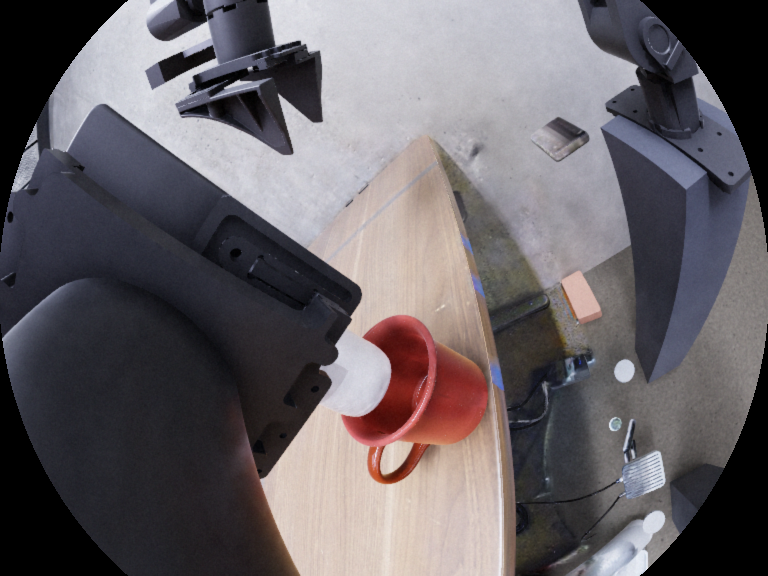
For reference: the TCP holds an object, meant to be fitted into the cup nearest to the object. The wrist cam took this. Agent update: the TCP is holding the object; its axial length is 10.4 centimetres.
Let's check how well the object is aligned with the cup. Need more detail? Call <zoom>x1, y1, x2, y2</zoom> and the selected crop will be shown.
<zoom>300, 300, 550, 550</zoom>
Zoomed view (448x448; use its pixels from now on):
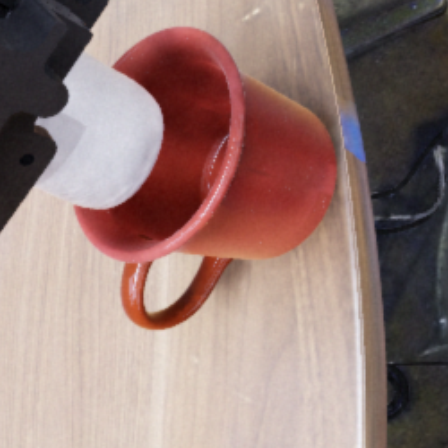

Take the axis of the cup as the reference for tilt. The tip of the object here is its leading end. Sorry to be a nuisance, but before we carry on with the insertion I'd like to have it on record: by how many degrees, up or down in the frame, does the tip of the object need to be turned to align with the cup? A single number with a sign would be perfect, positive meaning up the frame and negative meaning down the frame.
+6°

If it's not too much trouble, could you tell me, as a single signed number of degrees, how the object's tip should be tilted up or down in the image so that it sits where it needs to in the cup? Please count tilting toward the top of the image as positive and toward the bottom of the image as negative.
+6°

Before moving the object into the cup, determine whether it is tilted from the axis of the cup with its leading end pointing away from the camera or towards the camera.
towards

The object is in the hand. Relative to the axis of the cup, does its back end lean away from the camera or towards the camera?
away
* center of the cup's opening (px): (139, 137)
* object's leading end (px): (127, 154)
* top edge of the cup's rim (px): (176, 33)
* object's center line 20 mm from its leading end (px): (83, 132)
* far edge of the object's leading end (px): (103, 145)
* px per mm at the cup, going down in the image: 2.6
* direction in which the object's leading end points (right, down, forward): [0.75, 0.55, 0.37]
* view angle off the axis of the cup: 53°
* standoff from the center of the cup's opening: 3.8 mm
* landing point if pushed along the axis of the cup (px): (135, 157)
